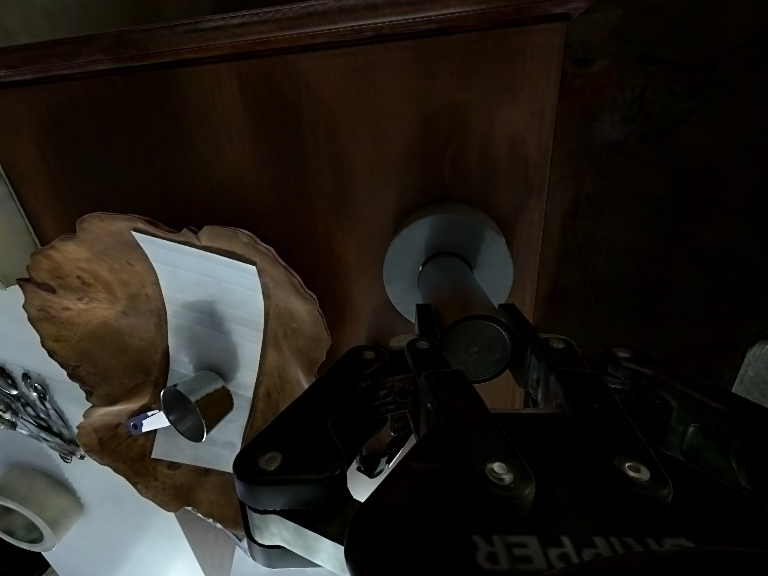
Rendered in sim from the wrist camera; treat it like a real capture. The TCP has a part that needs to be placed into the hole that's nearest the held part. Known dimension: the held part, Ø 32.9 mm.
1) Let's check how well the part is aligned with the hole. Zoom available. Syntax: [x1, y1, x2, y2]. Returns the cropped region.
[340, 210, 510, 380]
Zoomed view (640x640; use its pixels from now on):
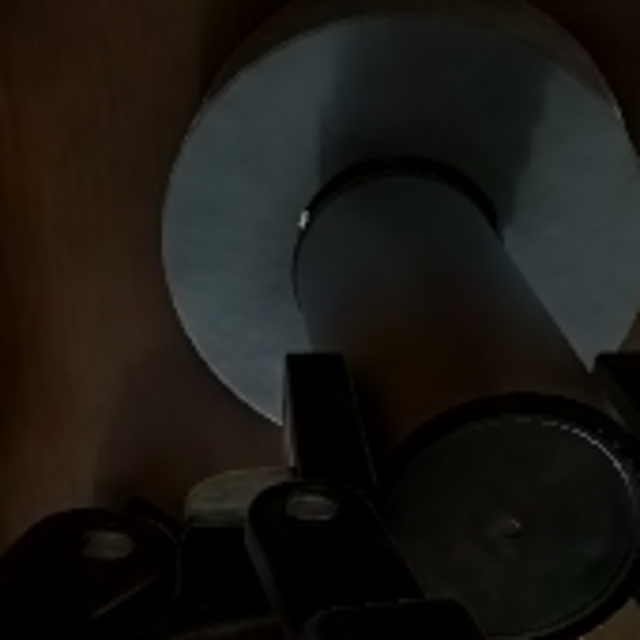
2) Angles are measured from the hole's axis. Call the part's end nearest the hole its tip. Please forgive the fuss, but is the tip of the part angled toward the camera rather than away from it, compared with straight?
No
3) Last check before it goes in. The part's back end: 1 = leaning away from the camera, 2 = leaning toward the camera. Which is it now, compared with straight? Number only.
2
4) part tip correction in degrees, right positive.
10
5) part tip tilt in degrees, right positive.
-10
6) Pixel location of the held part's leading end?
[394, 267]
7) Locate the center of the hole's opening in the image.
[399, 252]
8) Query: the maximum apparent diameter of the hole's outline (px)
208
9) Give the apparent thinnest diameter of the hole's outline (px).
187
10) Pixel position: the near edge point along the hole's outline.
[403, 155]
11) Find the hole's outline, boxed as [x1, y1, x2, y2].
[296, 155, 504, 342]
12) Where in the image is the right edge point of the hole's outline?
[504, 256]
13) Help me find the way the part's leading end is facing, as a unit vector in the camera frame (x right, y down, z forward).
[0.00, -0.37, 0.93]
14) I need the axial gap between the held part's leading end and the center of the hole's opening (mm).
5.8
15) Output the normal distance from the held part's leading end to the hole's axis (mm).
0.7
